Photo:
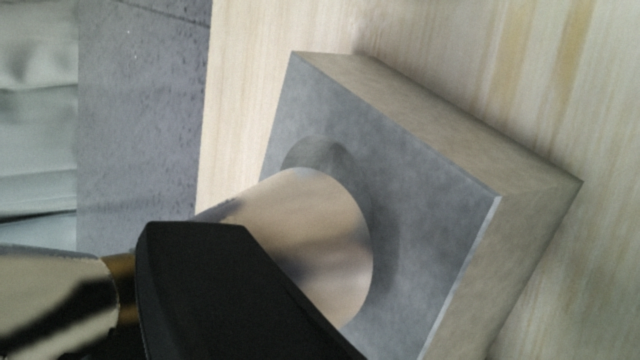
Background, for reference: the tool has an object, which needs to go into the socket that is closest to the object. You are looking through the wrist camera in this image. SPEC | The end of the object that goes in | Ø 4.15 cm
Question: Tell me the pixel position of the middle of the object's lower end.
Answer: (302, 250)

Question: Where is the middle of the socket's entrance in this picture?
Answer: (319, 211)

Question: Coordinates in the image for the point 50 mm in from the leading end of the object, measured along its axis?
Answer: (123, 292)

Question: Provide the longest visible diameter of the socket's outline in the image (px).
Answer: 155 px

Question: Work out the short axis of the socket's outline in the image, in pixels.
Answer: 94 px

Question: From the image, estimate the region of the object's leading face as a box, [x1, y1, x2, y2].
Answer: [243, 167, 373, 334]

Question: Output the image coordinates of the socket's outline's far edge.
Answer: (277, 220)

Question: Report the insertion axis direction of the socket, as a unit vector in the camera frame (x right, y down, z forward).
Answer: [0.78, -0.08, 0.62]

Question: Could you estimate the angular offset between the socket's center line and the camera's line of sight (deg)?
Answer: 52°

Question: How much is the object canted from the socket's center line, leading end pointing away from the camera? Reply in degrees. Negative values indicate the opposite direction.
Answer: 14

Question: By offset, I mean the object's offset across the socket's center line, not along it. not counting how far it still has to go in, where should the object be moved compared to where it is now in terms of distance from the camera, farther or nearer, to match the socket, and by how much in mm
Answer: farther, 10.7 mm

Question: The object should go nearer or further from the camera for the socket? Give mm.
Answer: Further, 10.7 mm.

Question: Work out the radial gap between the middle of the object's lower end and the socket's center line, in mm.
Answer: 14.2 mm
